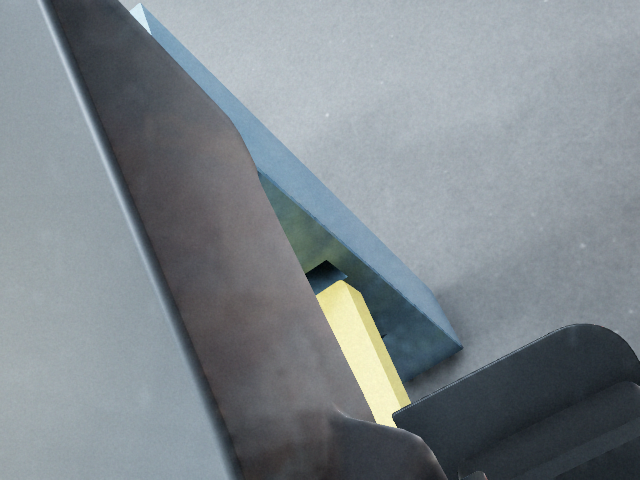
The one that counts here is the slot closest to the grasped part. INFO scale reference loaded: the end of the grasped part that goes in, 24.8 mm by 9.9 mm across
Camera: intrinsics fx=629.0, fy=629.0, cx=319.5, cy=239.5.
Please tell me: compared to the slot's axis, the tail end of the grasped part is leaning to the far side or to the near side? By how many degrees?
far side, 1°

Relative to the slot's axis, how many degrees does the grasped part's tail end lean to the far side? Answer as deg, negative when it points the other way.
1

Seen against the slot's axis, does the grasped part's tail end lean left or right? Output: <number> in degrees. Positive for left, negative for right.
1

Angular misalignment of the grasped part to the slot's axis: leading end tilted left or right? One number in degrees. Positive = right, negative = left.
1

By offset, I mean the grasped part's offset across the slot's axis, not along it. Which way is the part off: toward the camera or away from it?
Away from the camera, 5.3 mm.

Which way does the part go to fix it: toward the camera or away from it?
Toward the camera, 5.3 mm.

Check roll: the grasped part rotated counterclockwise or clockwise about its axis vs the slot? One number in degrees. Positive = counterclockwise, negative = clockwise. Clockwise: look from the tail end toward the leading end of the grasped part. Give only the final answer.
2

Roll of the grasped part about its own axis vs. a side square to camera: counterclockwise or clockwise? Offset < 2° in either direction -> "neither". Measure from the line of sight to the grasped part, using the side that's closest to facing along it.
counterclockwise

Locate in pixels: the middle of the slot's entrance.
(295, 295)

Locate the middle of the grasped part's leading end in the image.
(314, 306)

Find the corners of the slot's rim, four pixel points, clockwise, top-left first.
(242, 315), (326, 259), (348, 276), (267, 328)

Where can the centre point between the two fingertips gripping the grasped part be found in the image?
(368, 461)

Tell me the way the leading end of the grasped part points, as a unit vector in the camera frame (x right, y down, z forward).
[-0.34, -0.76, 0.55]

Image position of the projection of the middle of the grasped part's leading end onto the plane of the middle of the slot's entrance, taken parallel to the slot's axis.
(311, 299)
